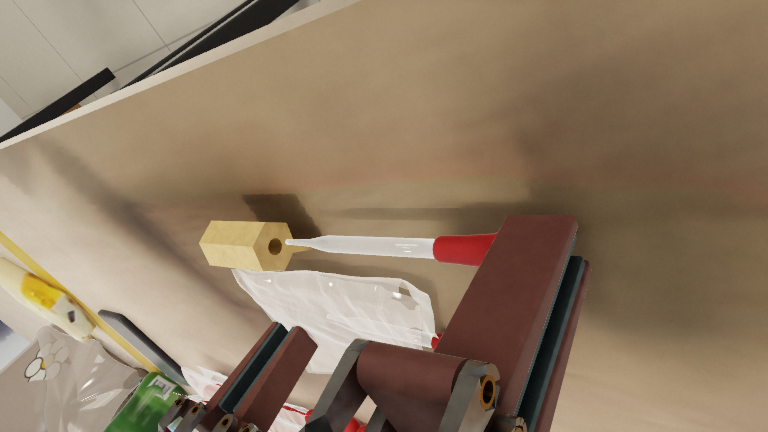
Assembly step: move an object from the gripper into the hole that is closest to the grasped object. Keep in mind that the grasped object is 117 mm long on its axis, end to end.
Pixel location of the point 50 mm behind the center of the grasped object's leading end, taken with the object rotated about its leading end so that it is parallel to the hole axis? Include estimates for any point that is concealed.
(374, 247)

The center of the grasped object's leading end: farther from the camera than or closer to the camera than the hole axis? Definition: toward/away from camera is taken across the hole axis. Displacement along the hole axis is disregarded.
Farther

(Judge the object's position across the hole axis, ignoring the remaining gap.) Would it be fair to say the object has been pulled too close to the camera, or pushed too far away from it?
pushed

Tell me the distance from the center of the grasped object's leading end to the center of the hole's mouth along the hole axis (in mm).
6.1 mm

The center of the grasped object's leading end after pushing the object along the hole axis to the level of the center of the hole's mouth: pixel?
(278, 241)

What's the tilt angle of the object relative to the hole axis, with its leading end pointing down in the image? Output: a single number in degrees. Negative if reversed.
1

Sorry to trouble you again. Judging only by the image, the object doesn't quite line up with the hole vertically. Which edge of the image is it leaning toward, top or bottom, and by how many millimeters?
Top, 2.6 mm

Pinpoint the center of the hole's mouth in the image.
(275, 246)

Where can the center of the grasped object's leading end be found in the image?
(287, 241)
